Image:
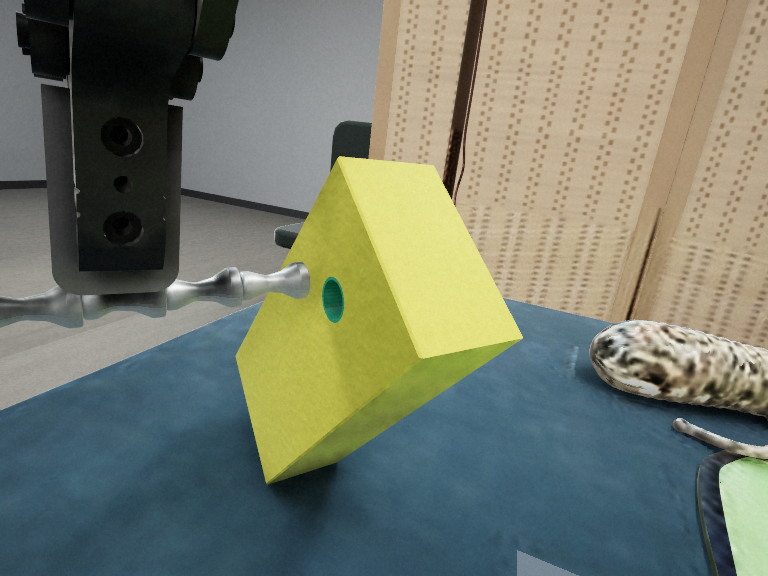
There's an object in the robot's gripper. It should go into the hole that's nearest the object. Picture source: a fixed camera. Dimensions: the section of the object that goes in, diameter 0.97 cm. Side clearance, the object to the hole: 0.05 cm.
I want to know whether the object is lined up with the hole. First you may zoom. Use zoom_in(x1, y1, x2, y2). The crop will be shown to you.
zoom_in(160, 170, 400, 410)
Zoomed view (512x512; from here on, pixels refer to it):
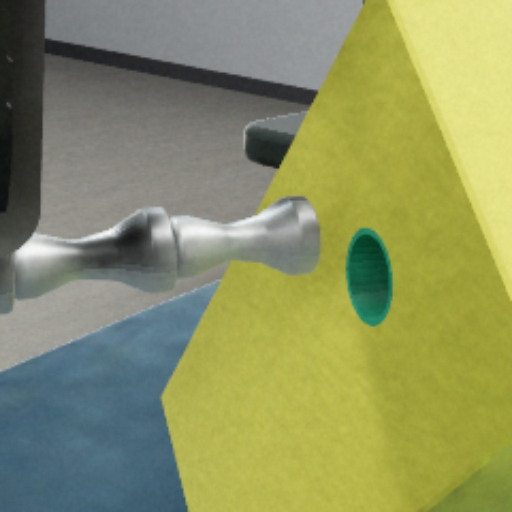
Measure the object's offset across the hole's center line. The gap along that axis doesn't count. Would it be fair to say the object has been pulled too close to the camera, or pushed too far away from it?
pushed
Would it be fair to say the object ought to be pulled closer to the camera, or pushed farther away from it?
pulled
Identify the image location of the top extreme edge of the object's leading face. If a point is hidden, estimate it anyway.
(302, 195)
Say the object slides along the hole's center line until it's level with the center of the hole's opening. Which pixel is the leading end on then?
(354, 231)
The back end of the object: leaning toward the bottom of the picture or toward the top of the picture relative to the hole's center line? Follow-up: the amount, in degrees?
down, 1°
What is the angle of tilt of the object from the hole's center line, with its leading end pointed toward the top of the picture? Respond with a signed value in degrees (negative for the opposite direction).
1
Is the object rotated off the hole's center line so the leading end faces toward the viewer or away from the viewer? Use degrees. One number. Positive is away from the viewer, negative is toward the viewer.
-1
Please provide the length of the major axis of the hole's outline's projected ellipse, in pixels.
85 px
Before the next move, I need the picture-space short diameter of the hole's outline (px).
40 px
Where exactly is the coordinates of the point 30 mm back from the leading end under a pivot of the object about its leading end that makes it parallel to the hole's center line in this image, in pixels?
(49, 252)
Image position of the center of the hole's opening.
(368, 276)
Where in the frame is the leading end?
(306, 234)
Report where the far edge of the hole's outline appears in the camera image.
(349, 277)
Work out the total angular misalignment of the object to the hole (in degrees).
2°
